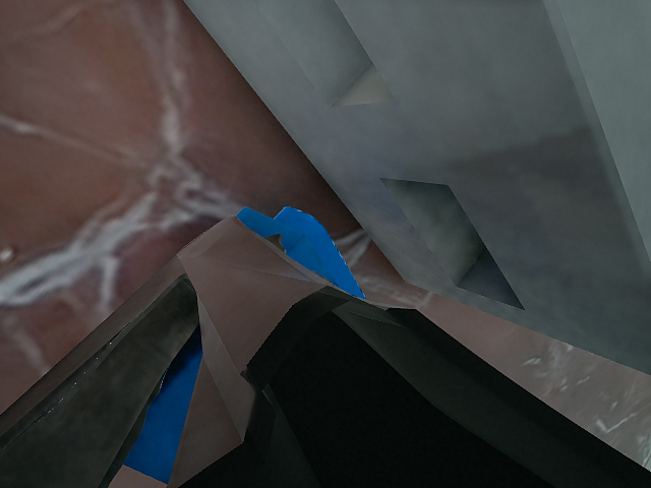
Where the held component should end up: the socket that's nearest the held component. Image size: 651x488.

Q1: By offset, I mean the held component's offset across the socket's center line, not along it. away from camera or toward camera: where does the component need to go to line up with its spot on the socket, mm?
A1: away from camera, 1 mm
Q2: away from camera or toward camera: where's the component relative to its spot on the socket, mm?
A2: toward camera, 1 mm
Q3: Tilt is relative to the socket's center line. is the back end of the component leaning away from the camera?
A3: no
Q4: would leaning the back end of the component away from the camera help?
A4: yes
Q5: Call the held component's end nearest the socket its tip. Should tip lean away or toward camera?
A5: toward
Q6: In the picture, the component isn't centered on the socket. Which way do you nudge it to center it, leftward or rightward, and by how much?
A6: Rightward, 16 mm
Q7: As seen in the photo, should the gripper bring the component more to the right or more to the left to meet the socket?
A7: It should bring it more to the right.
